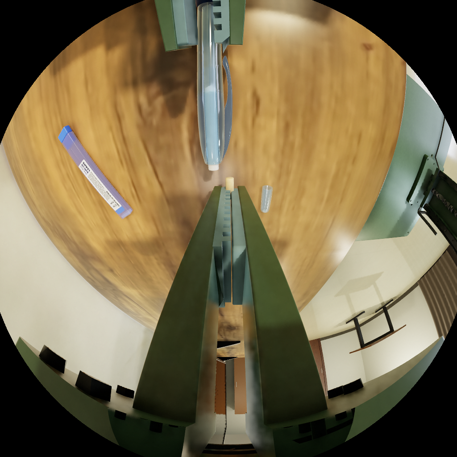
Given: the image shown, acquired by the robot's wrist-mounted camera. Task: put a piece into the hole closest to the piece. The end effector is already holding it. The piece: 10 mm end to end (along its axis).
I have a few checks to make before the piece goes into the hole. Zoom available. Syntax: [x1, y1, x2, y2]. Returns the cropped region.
[180, 130, 280, 230]
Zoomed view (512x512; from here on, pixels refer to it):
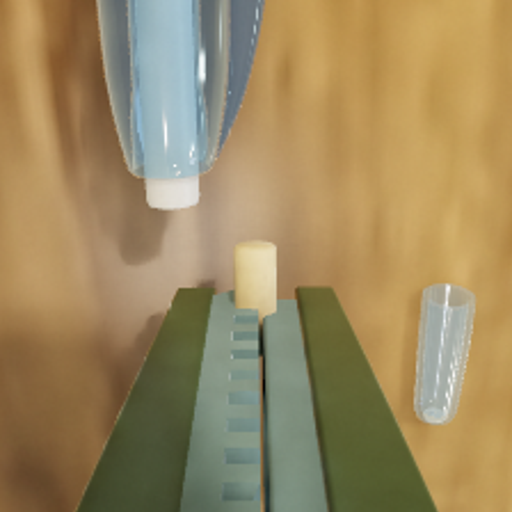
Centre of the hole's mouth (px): (173, 201)
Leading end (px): (254, 244)
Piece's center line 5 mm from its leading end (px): (255, 301)
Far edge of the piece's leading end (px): (253, 240)
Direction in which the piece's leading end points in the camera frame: [-0.02, -0.87, -0.48]
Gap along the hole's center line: 4.1 mm
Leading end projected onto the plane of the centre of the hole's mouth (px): (253, 198)
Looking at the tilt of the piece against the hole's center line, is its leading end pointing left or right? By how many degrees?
Right, 1°
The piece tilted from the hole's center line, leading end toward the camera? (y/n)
No
